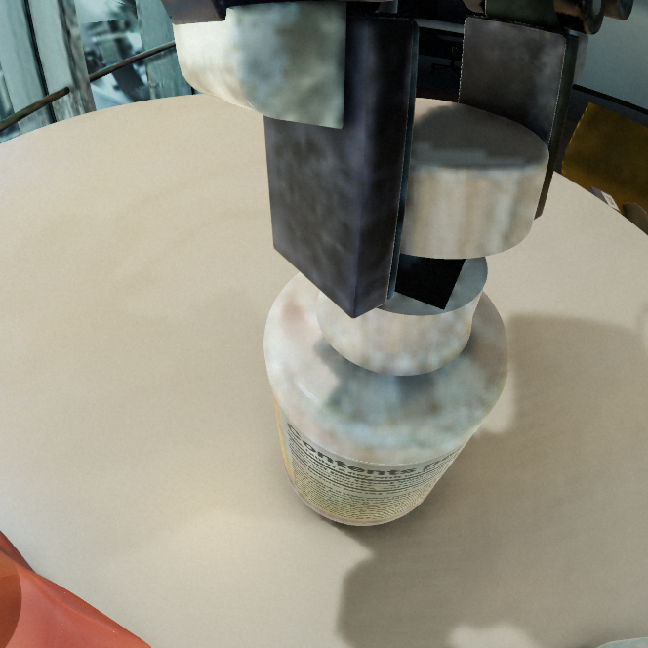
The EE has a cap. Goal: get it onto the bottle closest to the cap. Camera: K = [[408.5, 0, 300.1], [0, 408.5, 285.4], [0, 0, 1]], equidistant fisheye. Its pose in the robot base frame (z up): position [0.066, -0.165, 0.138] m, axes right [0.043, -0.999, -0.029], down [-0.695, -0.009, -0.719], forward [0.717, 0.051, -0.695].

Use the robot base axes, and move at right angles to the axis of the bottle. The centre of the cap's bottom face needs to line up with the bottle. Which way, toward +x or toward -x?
-x

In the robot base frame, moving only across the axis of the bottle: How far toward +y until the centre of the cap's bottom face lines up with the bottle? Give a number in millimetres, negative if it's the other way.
2

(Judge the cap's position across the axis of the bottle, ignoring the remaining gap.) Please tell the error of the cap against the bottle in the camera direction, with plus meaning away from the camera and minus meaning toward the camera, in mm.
+4 mm

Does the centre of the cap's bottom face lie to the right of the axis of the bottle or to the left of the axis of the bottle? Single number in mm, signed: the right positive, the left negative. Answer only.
1

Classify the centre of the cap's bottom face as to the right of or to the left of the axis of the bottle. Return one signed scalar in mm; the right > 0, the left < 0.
1

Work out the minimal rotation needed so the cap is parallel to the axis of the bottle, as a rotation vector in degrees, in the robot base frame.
[1, -5, 0]

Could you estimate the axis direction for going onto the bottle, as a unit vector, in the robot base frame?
[0.00, 0.00, -1.00]

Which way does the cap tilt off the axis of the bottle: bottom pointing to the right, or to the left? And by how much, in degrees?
2 degrees right

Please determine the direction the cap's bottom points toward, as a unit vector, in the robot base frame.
[-0.08, -0.02, -1.00]

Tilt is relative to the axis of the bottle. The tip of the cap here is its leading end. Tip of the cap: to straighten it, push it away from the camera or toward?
Away

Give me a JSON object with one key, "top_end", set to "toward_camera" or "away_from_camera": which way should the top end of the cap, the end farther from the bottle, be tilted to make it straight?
{"top_end": "toward_camera"}
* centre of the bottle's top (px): (406, 252)
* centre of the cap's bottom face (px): (423, 193)
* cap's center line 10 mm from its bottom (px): (429, 139)
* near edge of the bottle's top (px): (393, 313)
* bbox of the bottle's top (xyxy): [321, 205, 487, 315]
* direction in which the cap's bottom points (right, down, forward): [0.05, 0.77, 0.63]
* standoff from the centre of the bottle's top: 10 mm
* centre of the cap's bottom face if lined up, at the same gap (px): (414, 204)
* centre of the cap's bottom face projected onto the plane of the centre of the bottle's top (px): (415, 239)
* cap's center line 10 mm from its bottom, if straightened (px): (431, 141)
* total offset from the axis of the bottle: 4 mm
